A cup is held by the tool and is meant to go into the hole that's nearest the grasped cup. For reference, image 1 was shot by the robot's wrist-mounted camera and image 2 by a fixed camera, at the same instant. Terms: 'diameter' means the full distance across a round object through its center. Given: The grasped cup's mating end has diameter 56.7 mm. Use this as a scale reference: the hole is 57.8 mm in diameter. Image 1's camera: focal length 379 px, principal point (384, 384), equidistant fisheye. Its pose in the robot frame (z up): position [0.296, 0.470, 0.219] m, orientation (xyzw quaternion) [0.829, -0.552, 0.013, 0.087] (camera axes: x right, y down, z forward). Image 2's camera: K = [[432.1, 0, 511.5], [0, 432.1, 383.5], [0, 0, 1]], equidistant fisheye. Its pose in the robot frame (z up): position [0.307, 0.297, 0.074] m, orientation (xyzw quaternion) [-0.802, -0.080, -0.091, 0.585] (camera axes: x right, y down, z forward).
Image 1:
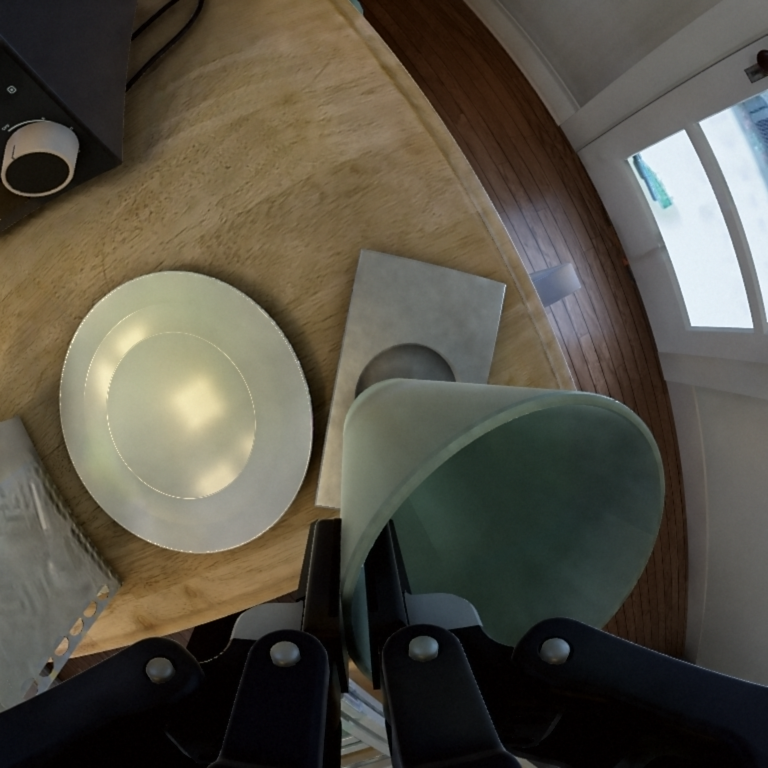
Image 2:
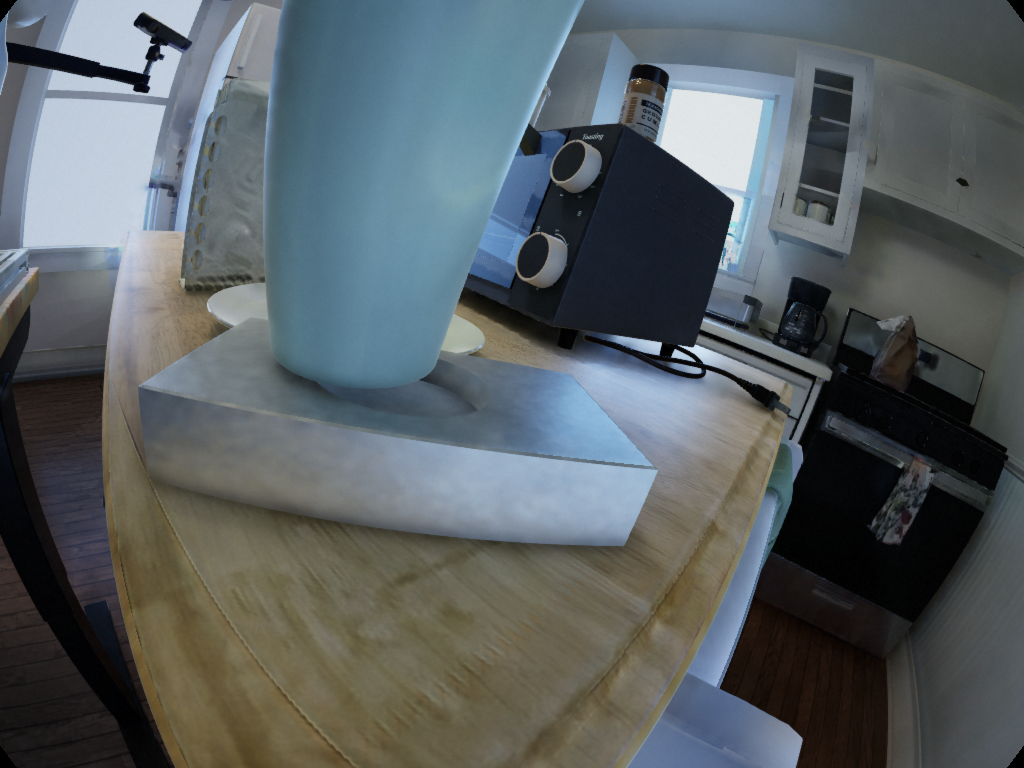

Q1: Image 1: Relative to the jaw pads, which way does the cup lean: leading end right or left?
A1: Left
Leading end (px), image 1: (395, 430)
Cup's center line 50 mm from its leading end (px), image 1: (427, 465)

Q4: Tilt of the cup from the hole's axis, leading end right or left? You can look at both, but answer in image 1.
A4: Left

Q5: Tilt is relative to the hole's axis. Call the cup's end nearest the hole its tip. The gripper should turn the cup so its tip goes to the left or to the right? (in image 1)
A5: So the tip goes to the right.
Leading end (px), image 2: (354, 349)
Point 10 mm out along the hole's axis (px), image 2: (407, 345)
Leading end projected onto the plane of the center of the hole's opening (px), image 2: (352, 362)

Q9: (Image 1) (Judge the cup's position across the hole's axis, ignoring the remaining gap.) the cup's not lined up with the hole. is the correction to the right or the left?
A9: to the right

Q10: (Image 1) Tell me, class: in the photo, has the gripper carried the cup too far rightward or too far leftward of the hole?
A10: It has carried it too far leftward.

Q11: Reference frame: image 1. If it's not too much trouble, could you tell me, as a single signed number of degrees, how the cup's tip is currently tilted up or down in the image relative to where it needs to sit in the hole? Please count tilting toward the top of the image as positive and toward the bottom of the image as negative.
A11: +2°

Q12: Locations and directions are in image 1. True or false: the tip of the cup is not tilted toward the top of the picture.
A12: False
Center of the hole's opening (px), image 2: (401, 376)

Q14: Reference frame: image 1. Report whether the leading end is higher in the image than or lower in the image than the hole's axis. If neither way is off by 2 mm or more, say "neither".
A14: Lower

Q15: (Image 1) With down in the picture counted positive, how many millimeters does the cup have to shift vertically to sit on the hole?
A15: -16 mm
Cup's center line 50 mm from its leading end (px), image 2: (378, 191)
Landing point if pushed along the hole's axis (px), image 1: (394, 428)
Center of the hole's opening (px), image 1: (410, 398)
